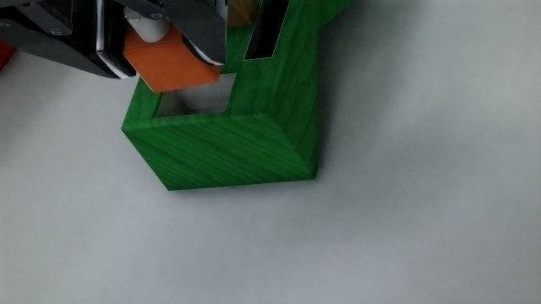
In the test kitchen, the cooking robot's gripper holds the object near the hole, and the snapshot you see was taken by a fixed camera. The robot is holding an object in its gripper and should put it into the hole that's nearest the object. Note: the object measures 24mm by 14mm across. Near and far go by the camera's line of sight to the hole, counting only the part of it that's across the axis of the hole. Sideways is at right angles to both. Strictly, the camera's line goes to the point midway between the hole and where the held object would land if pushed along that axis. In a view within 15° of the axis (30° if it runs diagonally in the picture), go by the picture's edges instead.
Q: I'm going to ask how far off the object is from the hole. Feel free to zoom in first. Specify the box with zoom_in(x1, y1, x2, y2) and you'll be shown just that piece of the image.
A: zoom_in(90, 0, 310, 220)
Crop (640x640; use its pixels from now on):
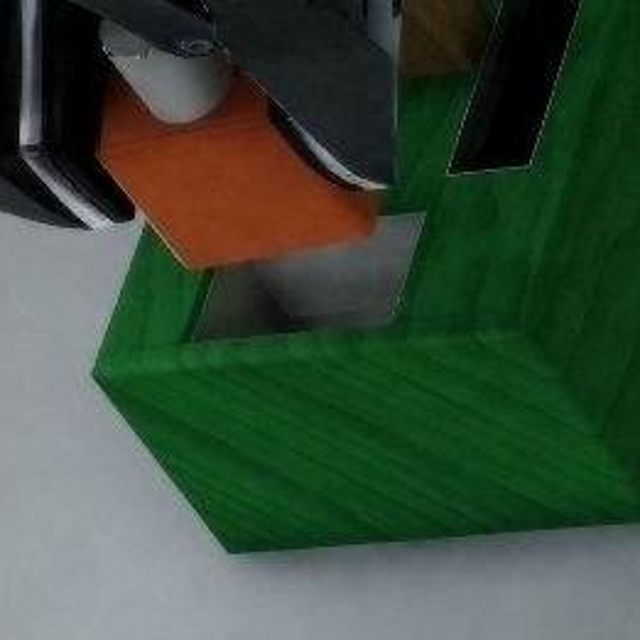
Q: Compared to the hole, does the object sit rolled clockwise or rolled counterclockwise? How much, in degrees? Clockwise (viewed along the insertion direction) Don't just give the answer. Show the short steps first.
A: Across its leading end, its midline runs from (195, 230) to (384, 195)
Matched to the hole, that would run from (197, 219) to (382, 205)
So it's rolled about 7° counterclockwise
So: 7 degrees counterclockwise
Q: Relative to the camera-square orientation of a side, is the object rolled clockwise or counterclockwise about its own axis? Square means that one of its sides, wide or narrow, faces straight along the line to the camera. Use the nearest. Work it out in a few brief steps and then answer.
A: Across its leading end, its midline runs from (195, 230) to (384, 195)
Square to the camera, that would run from (205, 277) to (372, 148)
So it's rolled about 36° clockwise
So: Clockwise
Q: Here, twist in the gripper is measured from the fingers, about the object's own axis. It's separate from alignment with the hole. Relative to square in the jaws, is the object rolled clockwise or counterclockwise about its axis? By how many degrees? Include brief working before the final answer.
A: Across its leading end, its midline runs from (195, 230) to (384, 195)
Square in the fingers, that would run from (195, 226) to (384, 199)
So it's rolled about 3° counterclockwise
So: 3 degrees counterclockwise
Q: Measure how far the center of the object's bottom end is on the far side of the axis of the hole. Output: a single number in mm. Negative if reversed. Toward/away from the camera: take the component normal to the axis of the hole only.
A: -8.3
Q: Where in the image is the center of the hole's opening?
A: (304, 273)
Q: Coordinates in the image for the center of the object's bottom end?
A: (289, 212)
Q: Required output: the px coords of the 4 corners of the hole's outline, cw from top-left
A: (223, 227), (426, 205), (388, 321), (184, 341)
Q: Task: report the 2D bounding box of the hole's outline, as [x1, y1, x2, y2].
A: [184, 205, 426, 341]
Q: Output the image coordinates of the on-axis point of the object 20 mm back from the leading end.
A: (208, 107)
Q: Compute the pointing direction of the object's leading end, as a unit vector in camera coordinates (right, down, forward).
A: [0.40, 0.53, 0.75]
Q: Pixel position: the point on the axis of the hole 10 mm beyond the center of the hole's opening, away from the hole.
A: (264, 216)
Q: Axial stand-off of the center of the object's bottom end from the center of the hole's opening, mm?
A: 15.2 mm
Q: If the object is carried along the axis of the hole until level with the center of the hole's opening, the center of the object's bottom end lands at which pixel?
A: (350, 299)
